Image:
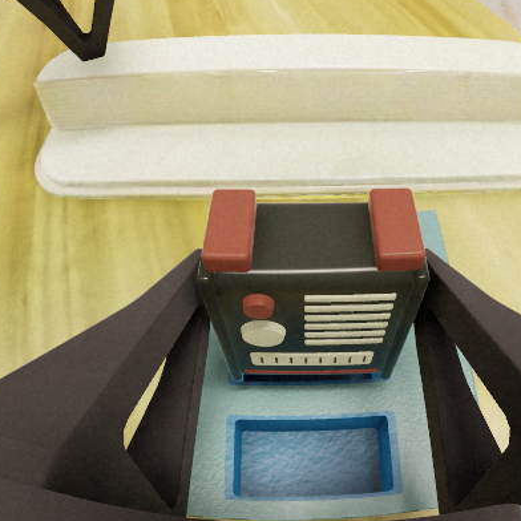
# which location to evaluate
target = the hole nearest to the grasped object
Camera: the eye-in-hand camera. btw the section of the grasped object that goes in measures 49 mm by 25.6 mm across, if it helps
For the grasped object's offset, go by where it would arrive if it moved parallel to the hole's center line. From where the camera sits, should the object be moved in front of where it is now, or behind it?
behind

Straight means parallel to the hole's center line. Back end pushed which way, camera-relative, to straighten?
Toward the camera.

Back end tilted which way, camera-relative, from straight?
Away from the camera.

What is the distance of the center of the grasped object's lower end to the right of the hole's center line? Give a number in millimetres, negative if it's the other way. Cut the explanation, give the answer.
+0.7

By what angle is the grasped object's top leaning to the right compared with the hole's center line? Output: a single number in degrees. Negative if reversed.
-1

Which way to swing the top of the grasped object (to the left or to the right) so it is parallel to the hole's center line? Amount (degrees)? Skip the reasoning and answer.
1 degree right

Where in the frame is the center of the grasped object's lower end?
(310, 348)

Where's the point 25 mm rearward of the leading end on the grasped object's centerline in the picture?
(311, 310)

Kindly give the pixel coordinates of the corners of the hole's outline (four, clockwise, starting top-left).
(239, 313), (375, 310), (383, 377), (236, 381)

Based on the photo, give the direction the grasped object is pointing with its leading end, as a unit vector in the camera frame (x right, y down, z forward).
[0.01, 0.76, 0.65]

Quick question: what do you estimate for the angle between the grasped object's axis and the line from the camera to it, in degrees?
25

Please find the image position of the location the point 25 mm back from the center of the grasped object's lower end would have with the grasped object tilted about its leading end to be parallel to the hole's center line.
(313, 316)

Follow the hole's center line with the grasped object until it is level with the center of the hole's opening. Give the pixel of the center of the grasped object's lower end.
(309, 360)

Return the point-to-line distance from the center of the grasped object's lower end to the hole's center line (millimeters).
5.4
